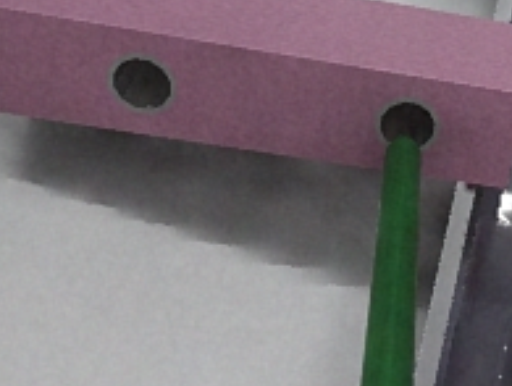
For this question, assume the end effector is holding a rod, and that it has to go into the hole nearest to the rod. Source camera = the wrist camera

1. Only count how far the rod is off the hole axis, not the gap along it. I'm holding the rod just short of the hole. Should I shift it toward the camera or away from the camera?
I should shift it toward the camera.
